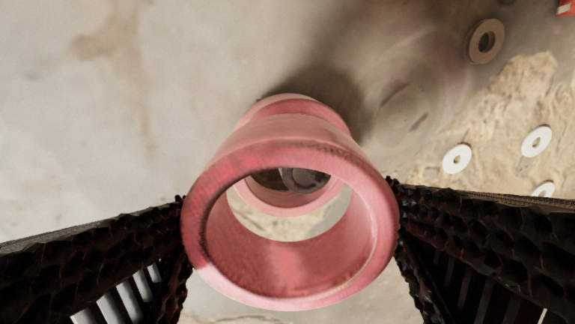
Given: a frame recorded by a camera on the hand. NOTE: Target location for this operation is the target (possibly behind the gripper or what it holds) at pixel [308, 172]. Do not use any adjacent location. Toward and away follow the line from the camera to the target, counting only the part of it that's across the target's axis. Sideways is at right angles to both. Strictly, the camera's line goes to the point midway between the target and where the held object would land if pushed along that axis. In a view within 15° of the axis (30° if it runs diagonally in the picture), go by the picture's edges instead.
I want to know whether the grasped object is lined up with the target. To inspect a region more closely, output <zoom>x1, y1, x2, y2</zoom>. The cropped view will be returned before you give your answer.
<zoom>170, 80, 410, 320</zoom>
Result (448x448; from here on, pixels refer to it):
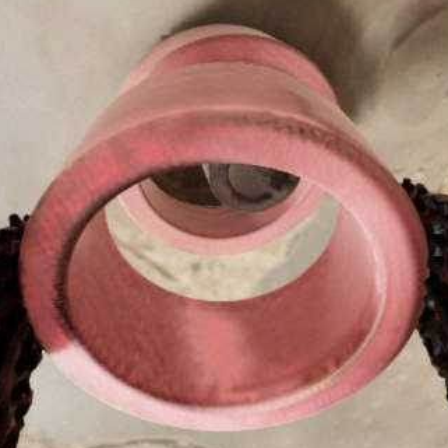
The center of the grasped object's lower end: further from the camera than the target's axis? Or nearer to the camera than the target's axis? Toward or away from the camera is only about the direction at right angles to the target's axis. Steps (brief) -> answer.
Leading end at (222, 211), target at (257, 171)
Gap along the axis ≈ 21.5 mm
Pushed straight on, it lands at (206, 171)
Its miss has a component of 24.5 px nearer to the camera
Scale that way ≈ 3.12 px/mm
Offset = 24.5 / 3.12 = 7.9 mm
Final answer: nearer
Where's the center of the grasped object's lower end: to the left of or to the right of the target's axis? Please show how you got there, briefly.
Leading end at (222, 211), target at (257, 171)
Gap along the axis ≈ 21.5 mm
Pushed straight on, it lands at (206, 171)
Its miss has a component of 45.7 px to the left
Scale that way ≈ 3.57 px/mm
Offset = 45.7 / 3.57 = 12.8 mm
Final answer: left
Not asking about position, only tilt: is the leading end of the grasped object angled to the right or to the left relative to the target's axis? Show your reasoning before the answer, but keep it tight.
Leading end at (222, 211)
20 mm back along its center line: (223, 269)
If it were straight, that would be at (243, 265)
The difference has a component of 19.6 px to the left
At about 5.26 px/mm, that's 19.6 / 5.26 = 3.7 mm
Its rear end leans asin(3.7 / 20) = 11° that way, so its leading end points to the right
Final answer: right
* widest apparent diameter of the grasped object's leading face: 305 px
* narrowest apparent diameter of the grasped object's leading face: 261 px
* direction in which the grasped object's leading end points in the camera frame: [-0.01, -0.43, 0.90]
